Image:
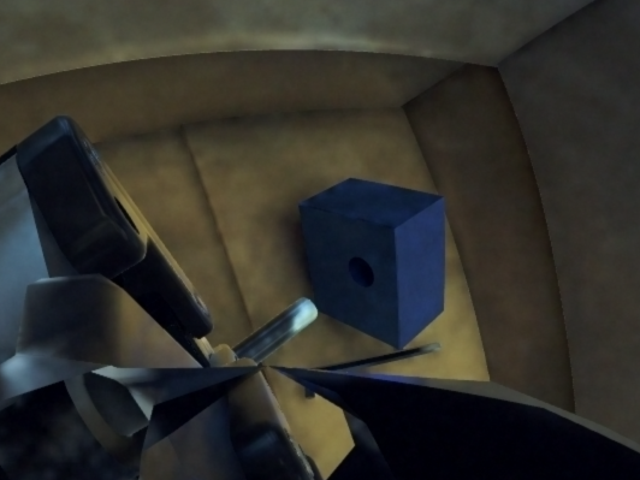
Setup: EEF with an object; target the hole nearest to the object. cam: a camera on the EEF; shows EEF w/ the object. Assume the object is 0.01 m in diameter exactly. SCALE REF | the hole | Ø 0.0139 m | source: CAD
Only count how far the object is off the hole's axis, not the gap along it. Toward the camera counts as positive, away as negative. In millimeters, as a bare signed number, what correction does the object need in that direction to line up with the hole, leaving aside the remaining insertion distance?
2.0
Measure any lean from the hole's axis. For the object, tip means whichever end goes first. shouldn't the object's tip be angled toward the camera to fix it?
yes
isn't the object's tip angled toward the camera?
no
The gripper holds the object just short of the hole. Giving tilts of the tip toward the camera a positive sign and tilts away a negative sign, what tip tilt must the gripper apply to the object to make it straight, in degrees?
+3.7°
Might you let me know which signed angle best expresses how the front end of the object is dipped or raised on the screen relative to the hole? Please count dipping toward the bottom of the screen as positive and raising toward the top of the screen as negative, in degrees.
-2.7°
